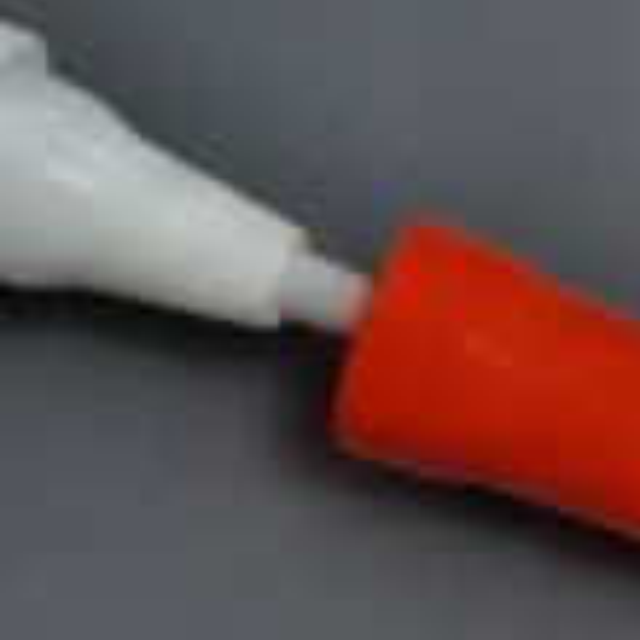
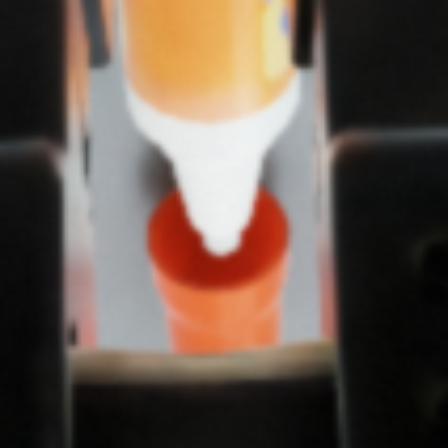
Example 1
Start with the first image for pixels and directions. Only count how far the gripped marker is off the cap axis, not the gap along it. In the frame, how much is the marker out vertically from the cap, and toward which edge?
0.8 mm, toward the top edge
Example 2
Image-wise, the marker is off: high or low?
High
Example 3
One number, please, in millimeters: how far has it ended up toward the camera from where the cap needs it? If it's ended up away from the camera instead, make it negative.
+1.7 mm
